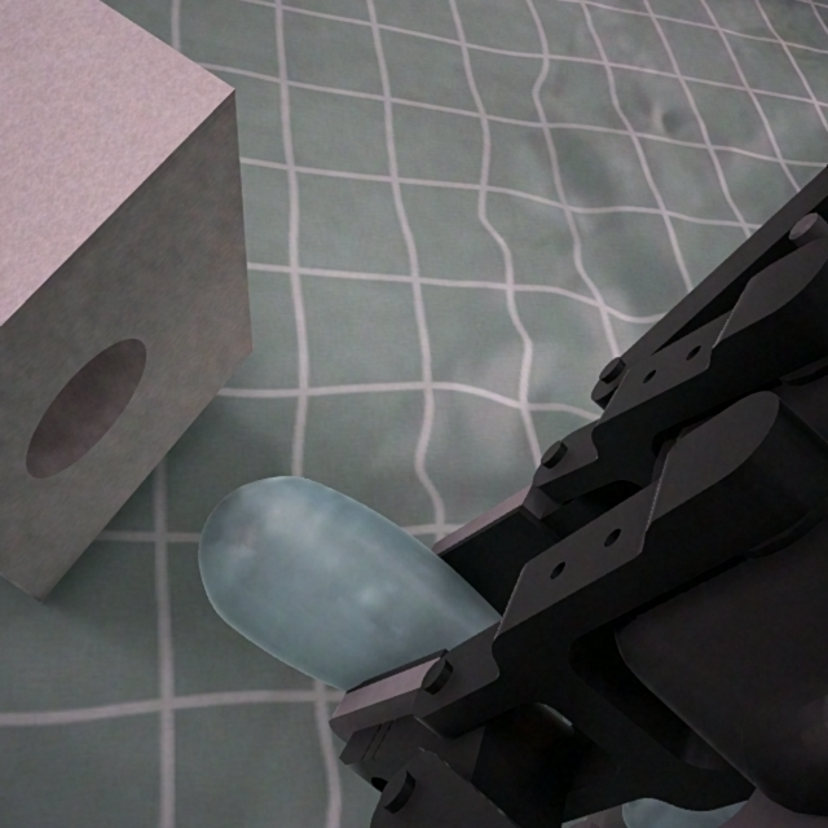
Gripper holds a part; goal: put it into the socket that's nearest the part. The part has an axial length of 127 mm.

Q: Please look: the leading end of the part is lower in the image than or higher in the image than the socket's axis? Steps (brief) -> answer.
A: Leading end at [212, 515], socket at [89, 408]
Gap along the axis ≈ 31.1 mm
Pushed straight in, it lands at [80, 422]
Its miss has a component of 16.6 px down in the image
Scale that way ≈ 5.39 px/mm
Offset = 16.6 / 5.39 = 3.1 mm
=> lower
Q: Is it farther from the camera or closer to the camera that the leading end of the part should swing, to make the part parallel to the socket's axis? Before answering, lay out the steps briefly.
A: If it were straight, the part would be seen about 78° from end-on
It's seen about 75° from end-on
Its tail end leans 78 - 75 = 3° closer to the camera, so its leading end points farther from the camera
=> closer
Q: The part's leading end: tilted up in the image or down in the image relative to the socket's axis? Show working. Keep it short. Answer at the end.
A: Leading end at [212, 515]
50 mm back along its center line: [446, 653]
If it were straight, that would be at [433, 672]
The difference has a component of 23.2 px up in the image
At about 5.65 px/mm, that's 23.2 / 5.65 = 4.1 mm
Its tail end leans asin(4.1 / 50) = 5° that way, so its leading end points down in the image
=> down
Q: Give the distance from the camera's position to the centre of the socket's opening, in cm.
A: 18.9 cm
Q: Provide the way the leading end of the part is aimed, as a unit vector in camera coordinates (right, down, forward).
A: [-0.87, -0.48, 0.13]
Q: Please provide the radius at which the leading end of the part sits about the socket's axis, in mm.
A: 3.1
